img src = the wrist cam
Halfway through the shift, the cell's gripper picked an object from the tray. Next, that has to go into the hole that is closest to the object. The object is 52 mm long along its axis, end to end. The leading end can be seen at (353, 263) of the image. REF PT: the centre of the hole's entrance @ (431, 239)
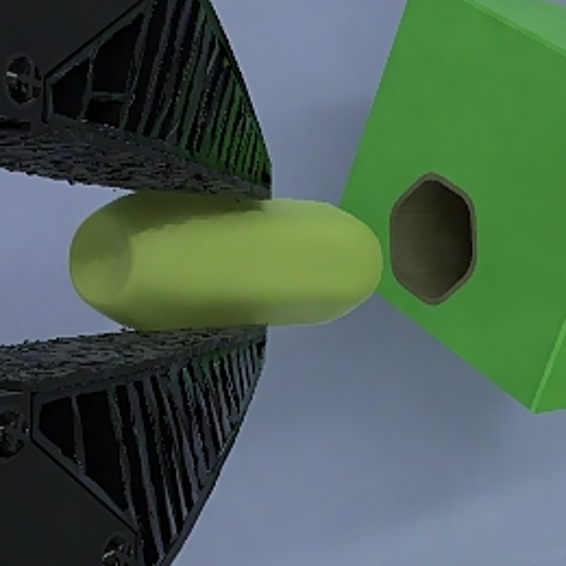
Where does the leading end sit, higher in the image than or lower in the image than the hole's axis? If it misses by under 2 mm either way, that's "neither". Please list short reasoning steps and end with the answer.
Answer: Leading end at (353, 263), hole at (431, 239)
Gap along the axis ≈ 25.3 mm
Pushed straight in, it lands at (458, 261)
Its miss has a component of 22.6 px down in the image
Scale that way ≈ 5.16 px/mm
Offset = 22.6 / 5.16 = 4.4 mm
=> Lower

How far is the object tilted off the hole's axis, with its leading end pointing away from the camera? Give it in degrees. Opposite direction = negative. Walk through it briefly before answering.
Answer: Leading end at (353, 263)
50 mm back along its center line: (114, 259)
If it were straight, that would be at (73, 268)
The difference has a component of 35.0 px toward the camera
At about 3.93 px/mm, that's 35.0 / 3.93 = 8.9 mm
Its back end leans asin(8.9 / 50) = 10° that way, so its leading end points away from the camera
=> 10

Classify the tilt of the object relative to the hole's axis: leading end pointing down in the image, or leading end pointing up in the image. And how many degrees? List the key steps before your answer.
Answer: Leading end at (353, 263)
50 mm back along its center line: (114, 259)
If it were straight, that would be at (73, 268)
The difference has a component of 8.9 px up in the image
At about 7.09 px/mm, that's 8.9 / 7.09 = 1.3 mm
Its back end leans asin(1.3 / 50) = 1° that way, so its leading end points down in the image
=> Down, 1°

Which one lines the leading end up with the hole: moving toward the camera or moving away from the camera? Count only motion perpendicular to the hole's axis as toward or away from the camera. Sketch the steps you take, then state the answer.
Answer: Leading end at (353, 263), hole at (431, 239)
Gap along the axis ≈ 25.3 mm
Pushed straight in, it lands at (458, 261)
Its miss has a component of 26.8 px toward the camera
Scale that way ≈ 3.65 px/mm
Offset = 26.8 / 3.65 = 7.3 mm
=> Away

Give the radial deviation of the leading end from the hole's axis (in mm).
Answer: 8.6 mm
